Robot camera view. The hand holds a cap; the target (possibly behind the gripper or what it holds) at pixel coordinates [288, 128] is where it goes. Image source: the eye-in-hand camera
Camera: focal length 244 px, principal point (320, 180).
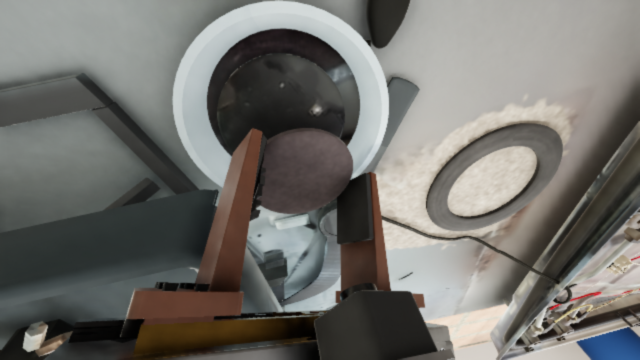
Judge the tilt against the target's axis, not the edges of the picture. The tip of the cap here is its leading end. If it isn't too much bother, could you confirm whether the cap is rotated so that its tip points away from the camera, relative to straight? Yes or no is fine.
No

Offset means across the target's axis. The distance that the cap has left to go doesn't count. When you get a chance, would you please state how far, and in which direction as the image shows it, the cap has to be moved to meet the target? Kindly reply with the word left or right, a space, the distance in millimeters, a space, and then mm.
left 3 mm

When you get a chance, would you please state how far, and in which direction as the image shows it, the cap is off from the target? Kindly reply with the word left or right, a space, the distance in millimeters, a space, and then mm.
right 3 mm

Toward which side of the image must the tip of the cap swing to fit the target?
Right

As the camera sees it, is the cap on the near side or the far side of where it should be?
the far side
